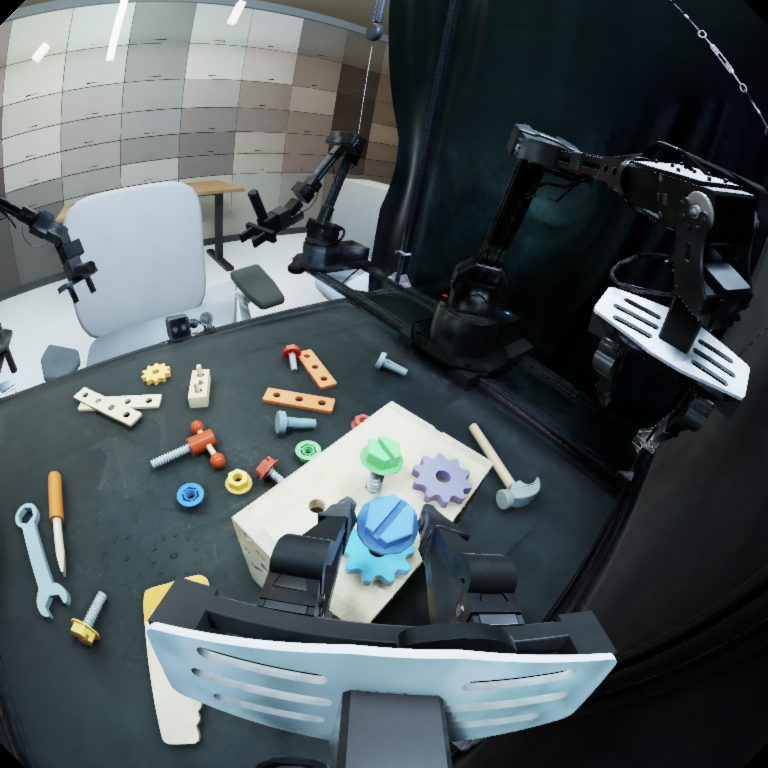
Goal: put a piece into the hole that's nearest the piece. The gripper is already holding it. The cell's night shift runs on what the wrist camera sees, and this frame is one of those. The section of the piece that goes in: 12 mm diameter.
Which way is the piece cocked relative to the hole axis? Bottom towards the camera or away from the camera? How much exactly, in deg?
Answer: away, 13.0°

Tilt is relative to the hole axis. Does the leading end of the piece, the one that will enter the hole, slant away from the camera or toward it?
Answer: away

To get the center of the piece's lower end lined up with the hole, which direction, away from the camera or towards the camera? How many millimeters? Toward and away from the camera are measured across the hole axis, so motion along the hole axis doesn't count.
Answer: away, 8 mm

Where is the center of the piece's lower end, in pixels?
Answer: (378, 546)

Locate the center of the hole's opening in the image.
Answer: (377, 548)

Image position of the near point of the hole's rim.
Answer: (375, 556)

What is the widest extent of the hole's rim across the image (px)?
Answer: 19 px

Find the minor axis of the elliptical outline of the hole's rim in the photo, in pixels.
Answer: 16 px

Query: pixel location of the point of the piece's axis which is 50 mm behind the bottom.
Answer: (389, 523)

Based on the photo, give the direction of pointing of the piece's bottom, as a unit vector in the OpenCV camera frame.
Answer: [-0.12, 0.64, 0.76]

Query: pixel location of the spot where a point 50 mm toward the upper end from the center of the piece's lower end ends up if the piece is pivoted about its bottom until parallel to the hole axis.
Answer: (392, 505)

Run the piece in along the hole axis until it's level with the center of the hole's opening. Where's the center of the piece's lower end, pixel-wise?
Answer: (374, 558)

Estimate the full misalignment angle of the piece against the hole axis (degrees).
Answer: 13.1°
